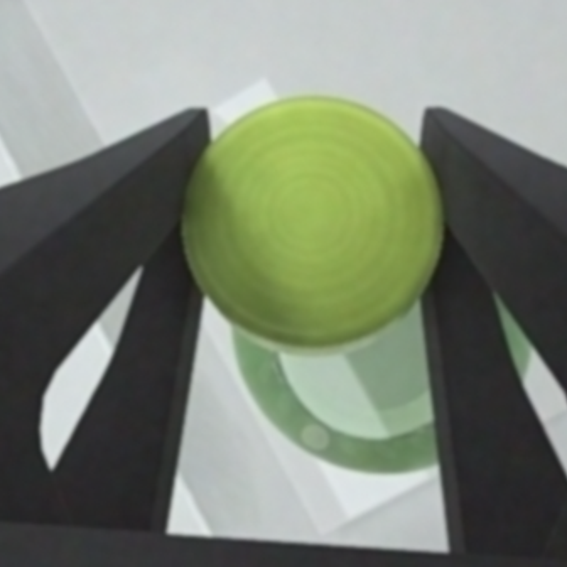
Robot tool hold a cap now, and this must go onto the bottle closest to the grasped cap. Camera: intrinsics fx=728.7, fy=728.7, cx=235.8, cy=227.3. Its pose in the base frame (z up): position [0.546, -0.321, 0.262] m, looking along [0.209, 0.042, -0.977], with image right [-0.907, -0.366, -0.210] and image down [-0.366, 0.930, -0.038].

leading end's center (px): x=311, y=236
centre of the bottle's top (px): x=369, y=350
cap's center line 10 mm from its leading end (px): x=309, y=217
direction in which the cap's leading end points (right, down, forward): [0.12, 0.23, 0.96]
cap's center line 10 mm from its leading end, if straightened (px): x=302, y=234
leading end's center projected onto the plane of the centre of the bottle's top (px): x=323, y=239
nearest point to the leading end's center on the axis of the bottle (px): x=365, y=367
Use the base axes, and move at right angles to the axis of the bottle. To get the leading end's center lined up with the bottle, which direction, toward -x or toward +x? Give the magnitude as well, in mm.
12.3 mm -x
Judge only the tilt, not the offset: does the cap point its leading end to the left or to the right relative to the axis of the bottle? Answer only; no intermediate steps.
left
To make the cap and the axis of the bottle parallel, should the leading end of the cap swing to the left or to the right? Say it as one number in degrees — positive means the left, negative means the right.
-5
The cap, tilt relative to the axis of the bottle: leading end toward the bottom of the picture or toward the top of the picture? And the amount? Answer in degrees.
11° down
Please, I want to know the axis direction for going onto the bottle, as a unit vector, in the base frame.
[0.00, 0.00, -1.00]
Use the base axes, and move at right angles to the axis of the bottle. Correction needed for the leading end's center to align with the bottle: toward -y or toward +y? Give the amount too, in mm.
12.5 mm +y
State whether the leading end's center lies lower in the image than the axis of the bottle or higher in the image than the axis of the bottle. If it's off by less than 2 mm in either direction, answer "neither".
higher
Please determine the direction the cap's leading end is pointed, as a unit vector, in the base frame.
[0.01, 0.21, -0.98]
